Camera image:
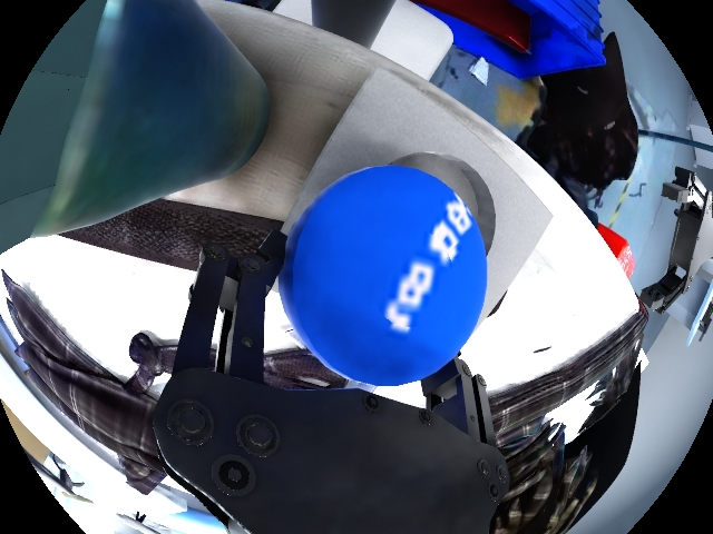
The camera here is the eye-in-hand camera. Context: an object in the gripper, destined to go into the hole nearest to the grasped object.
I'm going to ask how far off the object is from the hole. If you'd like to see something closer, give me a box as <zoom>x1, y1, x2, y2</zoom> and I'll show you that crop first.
<zoom>160, 10, 560, 410</zoom>
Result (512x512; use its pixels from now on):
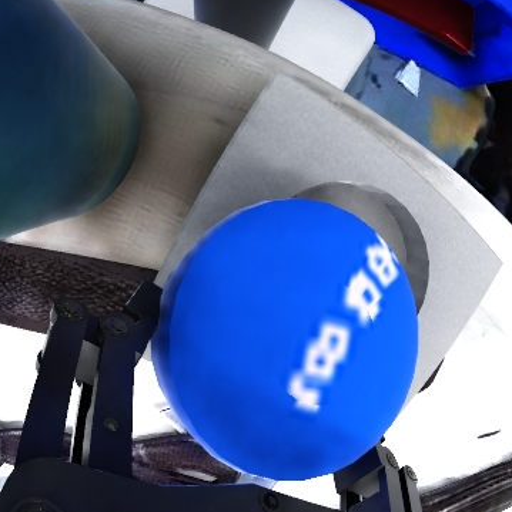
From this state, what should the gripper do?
Swing the object's tail end 14 degrees left and 22 degrees down in the image, pivoting on its leading end. Move the object 32.2 mm right and 10.9 mm up in the image. Then push it straight in.
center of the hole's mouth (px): (345, 285)
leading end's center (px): (270, 340)
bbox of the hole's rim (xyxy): [242, 181, 428, 373]
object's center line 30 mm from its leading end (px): (323, 345)
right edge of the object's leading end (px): (363, 333)
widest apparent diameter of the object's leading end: 228 px
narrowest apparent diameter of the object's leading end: 211 px
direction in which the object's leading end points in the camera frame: [-0.35, -0.01, 0.94]
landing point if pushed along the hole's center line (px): (260, 315)
